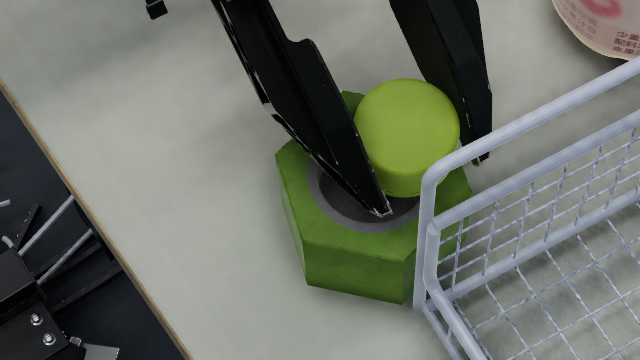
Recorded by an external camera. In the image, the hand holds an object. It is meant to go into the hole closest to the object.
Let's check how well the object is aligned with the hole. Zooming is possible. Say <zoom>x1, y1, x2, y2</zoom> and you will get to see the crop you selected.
<zoom>280, 0, 580, 300</zoom>
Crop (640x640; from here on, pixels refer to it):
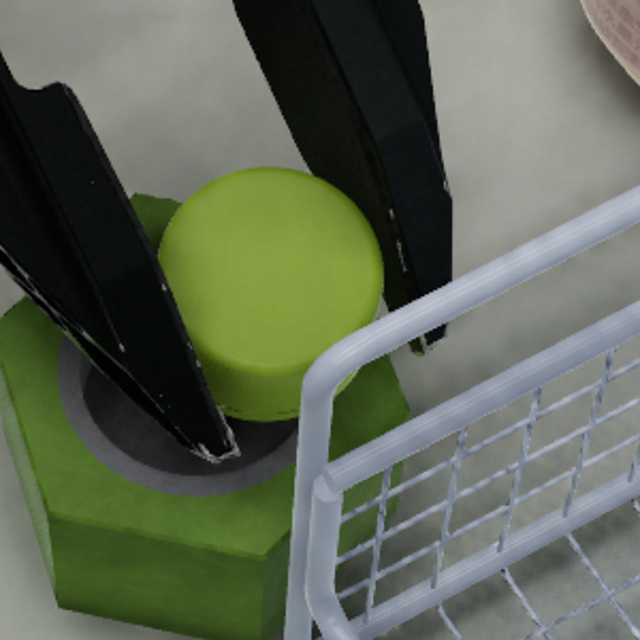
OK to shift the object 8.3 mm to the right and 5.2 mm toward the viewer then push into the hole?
No. That move goes the wrong way. Swing the object's tail end 3° to the left and 7° away from the viewer, pivoting on its lower end. Shift the object 8.3 mm to the left and 5.2 mm toward the viewer. Then guide it straight in.
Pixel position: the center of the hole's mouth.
(197, 368)
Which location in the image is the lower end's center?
(261, 317)
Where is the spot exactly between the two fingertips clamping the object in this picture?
(333, 411)
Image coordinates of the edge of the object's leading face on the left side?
(150, 313)
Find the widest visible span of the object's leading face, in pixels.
221
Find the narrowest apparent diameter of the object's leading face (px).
205
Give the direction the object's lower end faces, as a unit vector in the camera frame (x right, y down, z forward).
[-0.01, 0.33, 0.94]
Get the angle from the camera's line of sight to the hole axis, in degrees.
27
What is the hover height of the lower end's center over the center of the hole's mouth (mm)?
5.0
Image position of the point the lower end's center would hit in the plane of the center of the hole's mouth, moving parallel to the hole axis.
(260, 335)
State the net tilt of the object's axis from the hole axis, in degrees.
8
